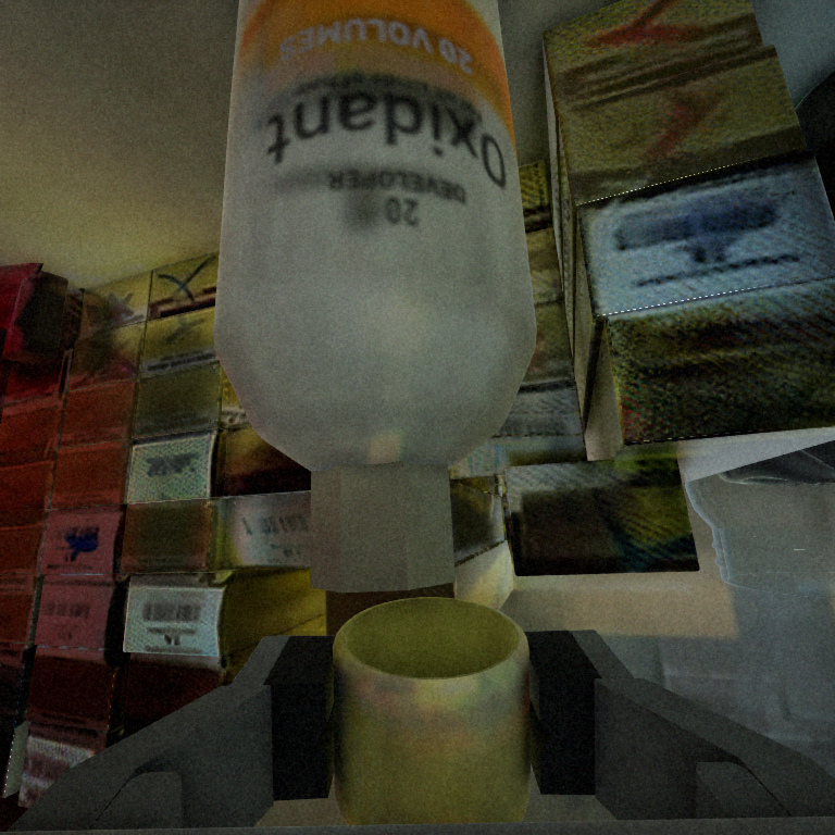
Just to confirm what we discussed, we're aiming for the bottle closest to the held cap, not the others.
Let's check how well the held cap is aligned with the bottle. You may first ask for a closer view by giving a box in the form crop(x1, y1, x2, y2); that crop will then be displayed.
crop(160, 375, 620, 835)
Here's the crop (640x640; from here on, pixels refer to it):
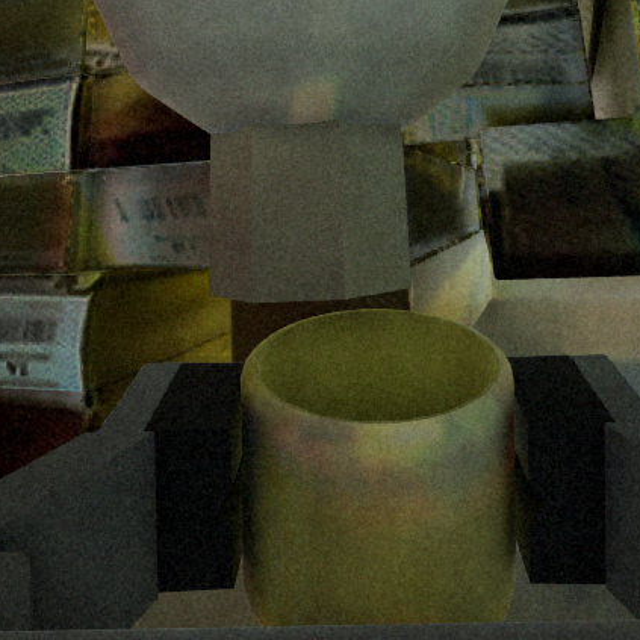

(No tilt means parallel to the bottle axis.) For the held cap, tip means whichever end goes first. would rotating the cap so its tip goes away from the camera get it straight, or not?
yes

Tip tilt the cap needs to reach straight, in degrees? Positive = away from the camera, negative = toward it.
+11.4°

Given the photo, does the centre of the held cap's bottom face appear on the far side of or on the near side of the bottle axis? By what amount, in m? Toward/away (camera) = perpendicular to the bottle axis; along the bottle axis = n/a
Near side, 0.0049 m

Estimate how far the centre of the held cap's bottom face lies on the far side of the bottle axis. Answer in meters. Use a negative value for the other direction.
-0.0049

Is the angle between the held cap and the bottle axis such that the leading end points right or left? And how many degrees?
Right, 1.5°

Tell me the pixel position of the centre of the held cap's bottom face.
(376, 355)

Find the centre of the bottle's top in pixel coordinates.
(315, 285)

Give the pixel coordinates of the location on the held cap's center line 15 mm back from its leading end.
(377, 476)

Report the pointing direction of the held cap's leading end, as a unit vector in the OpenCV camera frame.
[-0.01, -1.00, 0.04]

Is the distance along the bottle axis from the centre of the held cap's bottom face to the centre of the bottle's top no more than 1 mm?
No

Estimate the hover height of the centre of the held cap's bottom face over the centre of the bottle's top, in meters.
0.0081 m

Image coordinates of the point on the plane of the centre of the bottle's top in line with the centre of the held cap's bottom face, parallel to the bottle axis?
(372, 287)
